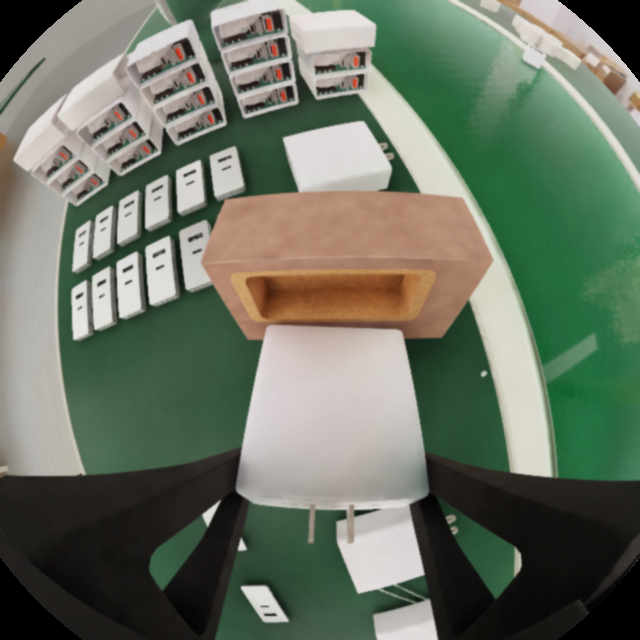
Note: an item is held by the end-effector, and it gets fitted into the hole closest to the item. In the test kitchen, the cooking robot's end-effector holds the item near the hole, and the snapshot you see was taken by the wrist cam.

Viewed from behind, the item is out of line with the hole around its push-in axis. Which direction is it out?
Clockwise

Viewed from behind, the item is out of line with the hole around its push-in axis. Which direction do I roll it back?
Counterclockwise

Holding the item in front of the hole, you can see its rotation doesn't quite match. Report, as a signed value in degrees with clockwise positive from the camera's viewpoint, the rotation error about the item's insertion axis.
+3.8 degrees

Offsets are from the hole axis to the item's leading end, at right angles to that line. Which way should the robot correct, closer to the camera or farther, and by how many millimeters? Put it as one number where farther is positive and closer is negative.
-28.5 mm

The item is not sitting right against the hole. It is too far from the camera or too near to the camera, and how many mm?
Too far from the camera, by 28.5 mm.

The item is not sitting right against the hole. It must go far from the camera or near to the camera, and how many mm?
Near to the camera, by 28.5 mm.

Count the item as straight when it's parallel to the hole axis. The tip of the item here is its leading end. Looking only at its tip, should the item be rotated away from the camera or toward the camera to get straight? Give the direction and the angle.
Toward the camera, 16.0°
